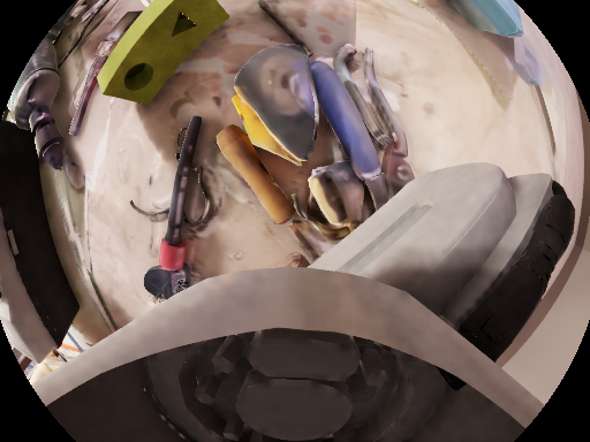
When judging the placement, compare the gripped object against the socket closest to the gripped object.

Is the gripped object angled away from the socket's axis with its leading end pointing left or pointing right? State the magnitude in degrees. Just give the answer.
left, 5°
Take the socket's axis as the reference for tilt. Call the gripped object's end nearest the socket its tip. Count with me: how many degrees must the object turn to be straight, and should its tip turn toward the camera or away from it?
16 degrees, away from the camera.
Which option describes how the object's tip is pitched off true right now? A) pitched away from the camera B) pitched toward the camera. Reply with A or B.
B
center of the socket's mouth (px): [138, 77]
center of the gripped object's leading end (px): [282, 264]
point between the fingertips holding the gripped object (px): [301, 282]
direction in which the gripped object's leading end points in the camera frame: [-0.62, -0.72, -0.32]
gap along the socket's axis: 23.14 cm
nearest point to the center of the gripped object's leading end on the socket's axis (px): [274, 271]
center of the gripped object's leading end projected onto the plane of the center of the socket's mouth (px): [144, 73]
